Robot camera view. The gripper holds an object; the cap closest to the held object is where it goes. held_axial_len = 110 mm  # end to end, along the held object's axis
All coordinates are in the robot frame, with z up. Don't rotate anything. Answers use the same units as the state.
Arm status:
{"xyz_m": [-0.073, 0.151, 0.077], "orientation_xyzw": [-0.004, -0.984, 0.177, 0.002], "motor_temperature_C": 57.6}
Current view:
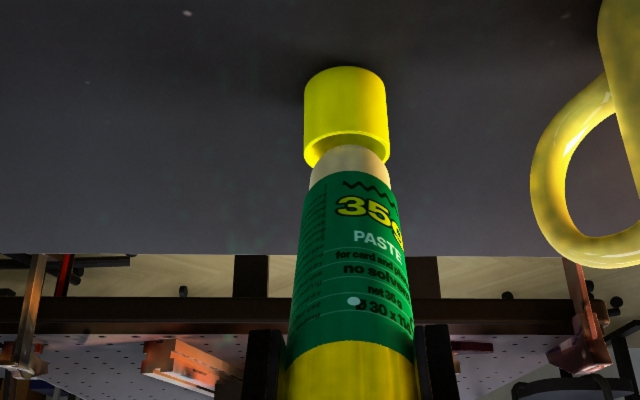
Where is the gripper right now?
[-0.073, 0.151, 0.077]
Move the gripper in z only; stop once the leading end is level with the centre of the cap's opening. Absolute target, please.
[-0.073, 0.151, 0.068]
